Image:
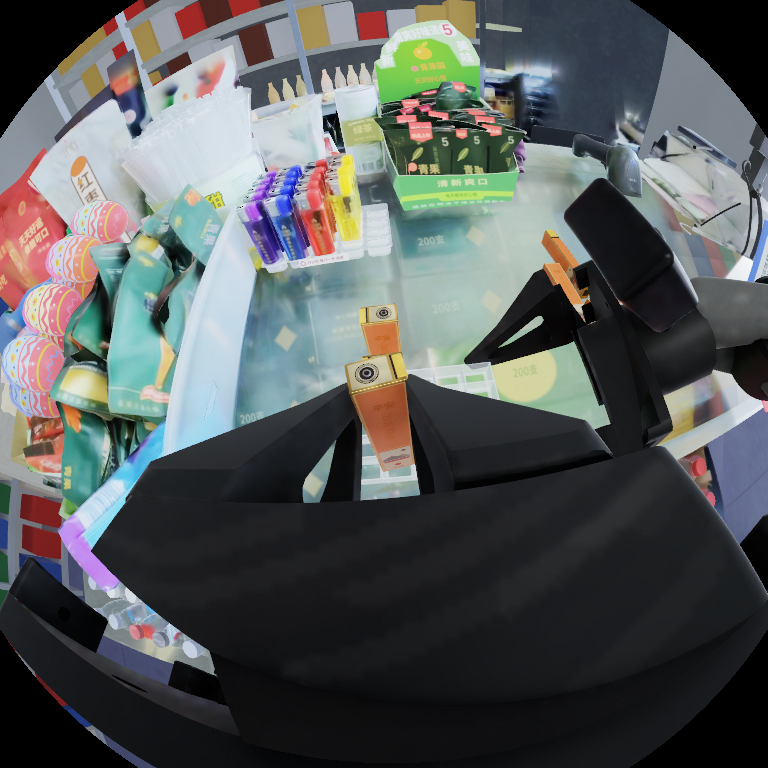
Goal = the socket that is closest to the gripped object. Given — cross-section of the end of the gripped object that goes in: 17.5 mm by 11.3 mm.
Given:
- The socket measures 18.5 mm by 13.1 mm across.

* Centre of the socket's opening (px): (398, 465)

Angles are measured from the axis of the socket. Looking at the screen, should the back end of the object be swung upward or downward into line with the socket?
downward

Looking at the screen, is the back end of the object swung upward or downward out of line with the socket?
upward

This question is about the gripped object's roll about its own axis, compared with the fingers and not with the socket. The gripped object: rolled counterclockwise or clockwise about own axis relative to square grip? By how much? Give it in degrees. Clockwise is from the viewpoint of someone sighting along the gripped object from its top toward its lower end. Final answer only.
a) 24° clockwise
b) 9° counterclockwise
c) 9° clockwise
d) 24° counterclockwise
b
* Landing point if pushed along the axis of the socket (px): (398, 466)
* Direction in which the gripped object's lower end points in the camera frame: [0.12, 0.53, 0.84]
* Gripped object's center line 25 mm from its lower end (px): (392, 441)

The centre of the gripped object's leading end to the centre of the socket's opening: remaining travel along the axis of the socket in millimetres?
Unclear when looking along the axis: probably 5 to 25 mm. A side view would help.

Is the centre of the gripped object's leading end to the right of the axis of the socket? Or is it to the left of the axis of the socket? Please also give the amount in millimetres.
0 mm
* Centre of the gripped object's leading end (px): (396, 458)
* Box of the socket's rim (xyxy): [381, 453, 415, 477]

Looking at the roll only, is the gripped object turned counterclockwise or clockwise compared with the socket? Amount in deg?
9° counterclockwise

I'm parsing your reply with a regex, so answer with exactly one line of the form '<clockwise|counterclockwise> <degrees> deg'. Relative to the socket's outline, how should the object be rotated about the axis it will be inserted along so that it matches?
clockwise 9 deg

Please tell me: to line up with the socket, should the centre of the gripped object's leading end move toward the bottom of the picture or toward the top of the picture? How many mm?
0 mm

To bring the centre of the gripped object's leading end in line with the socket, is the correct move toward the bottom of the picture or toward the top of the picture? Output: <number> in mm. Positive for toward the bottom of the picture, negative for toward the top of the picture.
0
